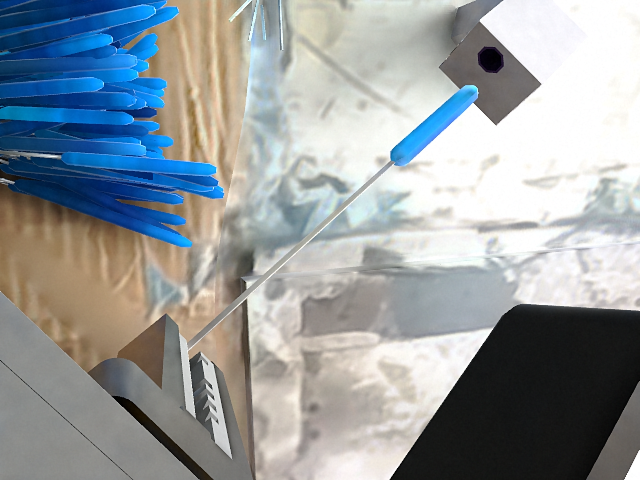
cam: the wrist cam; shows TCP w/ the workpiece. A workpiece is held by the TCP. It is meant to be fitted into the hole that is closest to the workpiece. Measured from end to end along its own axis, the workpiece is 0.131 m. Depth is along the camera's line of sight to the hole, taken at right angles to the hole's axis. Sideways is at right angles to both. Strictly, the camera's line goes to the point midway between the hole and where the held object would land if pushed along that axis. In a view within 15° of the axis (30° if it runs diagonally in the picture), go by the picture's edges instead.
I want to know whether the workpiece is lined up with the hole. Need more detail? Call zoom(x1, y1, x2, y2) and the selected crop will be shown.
zoom(410, 0, 590, 180)
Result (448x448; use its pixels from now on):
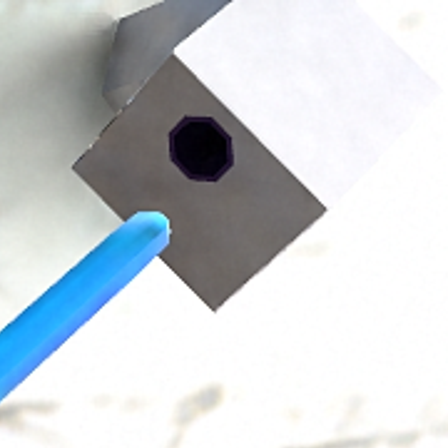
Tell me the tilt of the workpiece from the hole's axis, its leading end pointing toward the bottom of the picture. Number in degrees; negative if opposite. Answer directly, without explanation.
1
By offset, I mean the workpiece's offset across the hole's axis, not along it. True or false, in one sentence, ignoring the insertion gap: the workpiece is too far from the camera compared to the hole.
False, it is not too far from the camera.
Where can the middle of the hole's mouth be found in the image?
(200,149)
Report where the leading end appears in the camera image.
(158,223)
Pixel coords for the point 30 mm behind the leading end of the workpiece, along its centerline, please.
(30,338)
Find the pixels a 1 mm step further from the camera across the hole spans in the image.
6.2
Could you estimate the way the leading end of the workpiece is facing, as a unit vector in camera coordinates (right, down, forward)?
[0.61, -0.56, 0.56]
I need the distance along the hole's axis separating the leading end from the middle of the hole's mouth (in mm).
31 mm
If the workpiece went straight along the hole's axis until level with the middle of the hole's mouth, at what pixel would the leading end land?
(269,120)
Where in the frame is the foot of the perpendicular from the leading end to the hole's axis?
(88,250)
